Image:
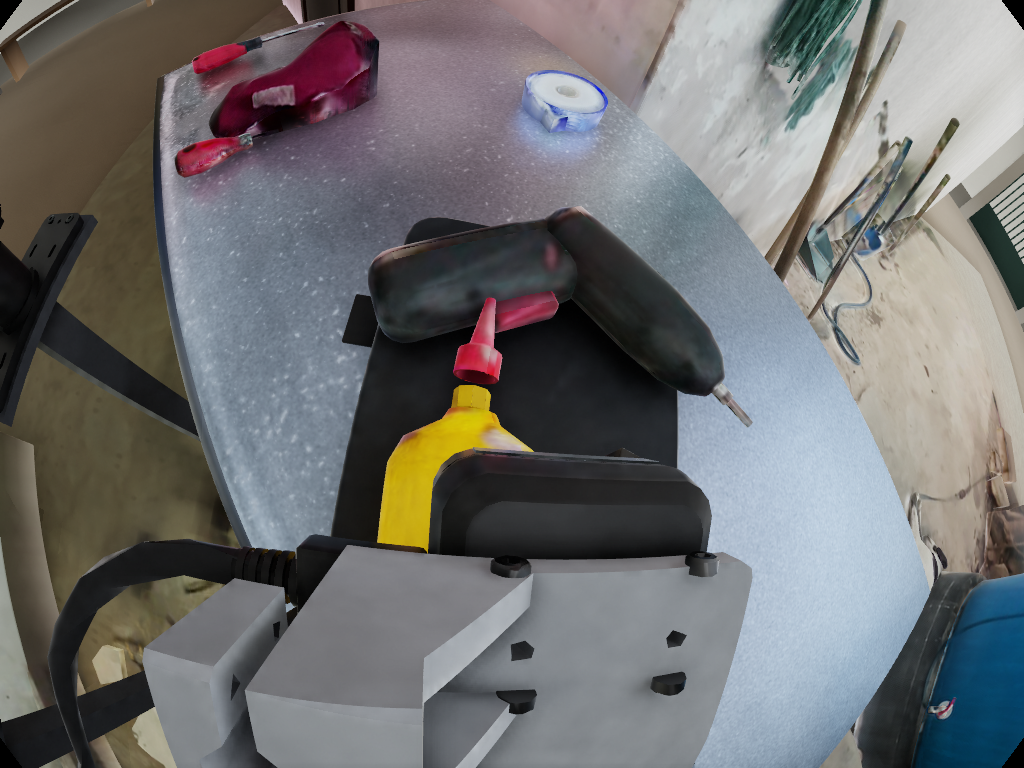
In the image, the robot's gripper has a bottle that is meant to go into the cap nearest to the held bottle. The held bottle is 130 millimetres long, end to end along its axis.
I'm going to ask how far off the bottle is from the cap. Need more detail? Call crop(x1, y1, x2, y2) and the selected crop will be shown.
crop(440, 340, 570, 470)
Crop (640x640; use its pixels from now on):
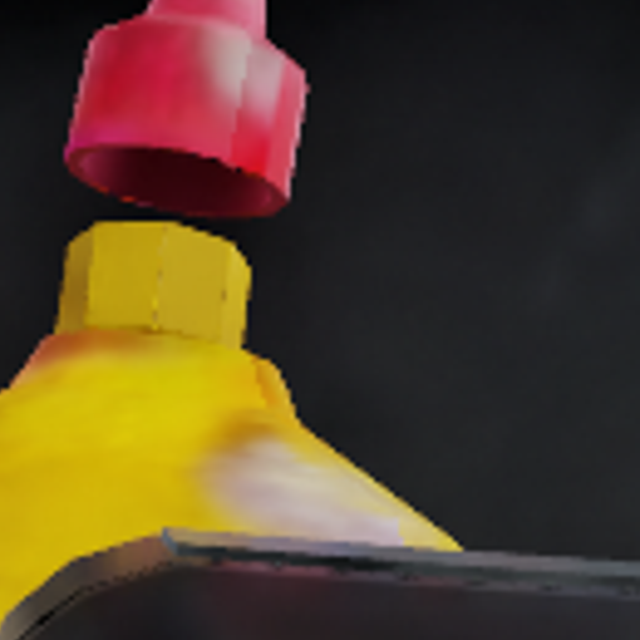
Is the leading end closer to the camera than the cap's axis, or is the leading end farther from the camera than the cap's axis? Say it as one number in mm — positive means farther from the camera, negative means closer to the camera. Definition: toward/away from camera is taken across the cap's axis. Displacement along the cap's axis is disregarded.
-5.6
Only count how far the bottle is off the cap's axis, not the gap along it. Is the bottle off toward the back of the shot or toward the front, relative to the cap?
Toward the front
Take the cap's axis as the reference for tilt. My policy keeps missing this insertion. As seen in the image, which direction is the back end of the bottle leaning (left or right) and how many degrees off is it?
Right, 4 degrees
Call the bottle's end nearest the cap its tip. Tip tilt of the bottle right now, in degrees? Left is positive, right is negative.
+4°
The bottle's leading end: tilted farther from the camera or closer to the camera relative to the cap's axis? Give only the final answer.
farther
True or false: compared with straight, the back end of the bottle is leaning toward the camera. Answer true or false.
true
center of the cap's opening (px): (175, 180)
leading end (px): (159, 256)
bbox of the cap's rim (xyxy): [82, 145, 269, 212]
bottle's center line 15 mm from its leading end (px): (138, 425)
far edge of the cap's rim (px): (169, 206)
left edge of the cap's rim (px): (81, 159)
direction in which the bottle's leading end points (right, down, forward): [0.08, -0.91, 0.40]
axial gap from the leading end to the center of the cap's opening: 8.5 mm
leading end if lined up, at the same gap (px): (155, 272)
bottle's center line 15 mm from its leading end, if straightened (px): (123, 429)
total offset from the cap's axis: 5.6 mm
